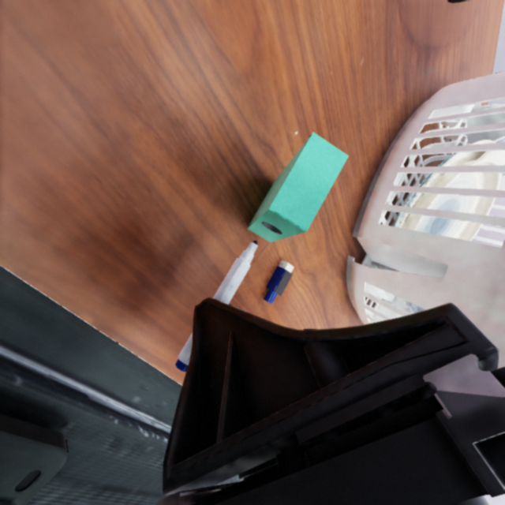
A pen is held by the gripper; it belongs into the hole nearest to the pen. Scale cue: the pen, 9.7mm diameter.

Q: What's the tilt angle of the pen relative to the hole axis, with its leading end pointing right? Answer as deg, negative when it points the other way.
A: 1

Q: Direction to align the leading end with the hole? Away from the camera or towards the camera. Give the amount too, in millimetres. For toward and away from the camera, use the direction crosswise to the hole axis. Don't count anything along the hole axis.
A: Unclear from this view: probably between 12.0 mm towards and 0.0 mm. A closer look or another angle would help.

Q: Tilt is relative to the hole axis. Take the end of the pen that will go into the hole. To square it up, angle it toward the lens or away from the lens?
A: Toward the lens

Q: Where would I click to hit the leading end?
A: [256, 240]

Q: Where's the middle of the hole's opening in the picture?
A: [272, 228]

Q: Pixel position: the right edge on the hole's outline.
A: [281, 233]

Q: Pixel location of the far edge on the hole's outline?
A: [270, 230]

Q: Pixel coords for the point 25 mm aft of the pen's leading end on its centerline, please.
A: [235, 276]

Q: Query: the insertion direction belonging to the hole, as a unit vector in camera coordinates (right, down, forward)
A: [0.50, -0.86, 0.10]

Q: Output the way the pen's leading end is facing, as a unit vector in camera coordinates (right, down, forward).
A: [0.50, -0.85, 0.16]

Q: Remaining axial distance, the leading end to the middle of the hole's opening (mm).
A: 10.8 mm

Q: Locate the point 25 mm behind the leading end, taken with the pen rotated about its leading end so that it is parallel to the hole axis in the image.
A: [235, 276]

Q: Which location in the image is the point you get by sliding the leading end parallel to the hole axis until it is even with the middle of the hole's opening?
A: [264, 225]
